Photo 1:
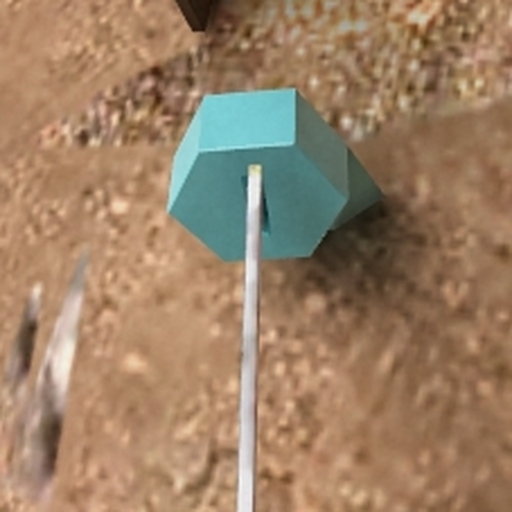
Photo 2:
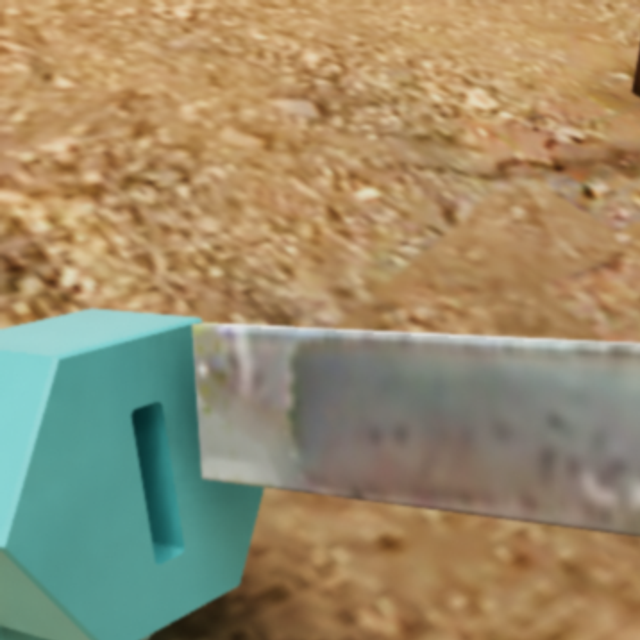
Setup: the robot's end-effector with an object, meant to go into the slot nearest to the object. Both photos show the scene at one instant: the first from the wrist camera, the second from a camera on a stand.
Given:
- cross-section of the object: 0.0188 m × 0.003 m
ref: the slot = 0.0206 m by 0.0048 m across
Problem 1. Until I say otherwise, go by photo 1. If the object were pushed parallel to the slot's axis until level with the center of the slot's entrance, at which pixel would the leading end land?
(256, 171)
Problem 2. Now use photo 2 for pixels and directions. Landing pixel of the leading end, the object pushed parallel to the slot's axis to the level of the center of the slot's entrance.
(154, 394)
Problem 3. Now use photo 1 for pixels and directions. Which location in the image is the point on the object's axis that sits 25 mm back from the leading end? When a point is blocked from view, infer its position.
(253, 273)
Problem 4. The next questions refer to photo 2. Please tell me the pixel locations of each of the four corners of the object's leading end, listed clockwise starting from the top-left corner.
(189, 324), (208, 322), (217, 475), (199, 480)
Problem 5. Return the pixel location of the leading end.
(204, 401)
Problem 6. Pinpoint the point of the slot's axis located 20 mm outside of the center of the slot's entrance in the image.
(279, 506)
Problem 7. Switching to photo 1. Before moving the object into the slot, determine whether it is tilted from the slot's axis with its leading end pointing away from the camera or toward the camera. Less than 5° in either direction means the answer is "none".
none
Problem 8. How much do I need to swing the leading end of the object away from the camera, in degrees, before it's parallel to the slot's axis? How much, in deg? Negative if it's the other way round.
-1.7
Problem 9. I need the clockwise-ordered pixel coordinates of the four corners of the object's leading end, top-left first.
(248, 164), (262, 164), (261, 225), (249, 225)
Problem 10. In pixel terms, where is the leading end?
(255, 195)
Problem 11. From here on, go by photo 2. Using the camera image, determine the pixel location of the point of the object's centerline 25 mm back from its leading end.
(371, 416)
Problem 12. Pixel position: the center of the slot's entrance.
(158, 484)
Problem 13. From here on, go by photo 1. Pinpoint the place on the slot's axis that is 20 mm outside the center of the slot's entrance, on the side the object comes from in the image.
(253, 266)
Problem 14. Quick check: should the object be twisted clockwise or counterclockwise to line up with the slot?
counterclockwise
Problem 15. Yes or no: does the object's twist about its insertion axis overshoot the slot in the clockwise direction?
Yes
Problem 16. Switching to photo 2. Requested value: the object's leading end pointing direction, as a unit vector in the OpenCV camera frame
[-0.89, -0.08, 0.45]
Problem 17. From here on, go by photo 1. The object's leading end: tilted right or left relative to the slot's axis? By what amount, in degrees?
0.9° left
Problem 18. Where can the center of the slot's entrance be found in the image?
(256, 206)
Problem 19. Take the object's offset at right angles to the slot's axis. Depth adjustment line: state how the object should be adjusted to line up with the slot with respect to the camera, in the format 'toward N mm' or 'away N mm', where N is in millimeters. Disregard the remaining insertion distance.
away 11 mm
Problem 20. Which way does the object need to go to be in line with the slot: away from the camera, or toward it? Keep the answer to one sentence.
It needs to go away from the camera.
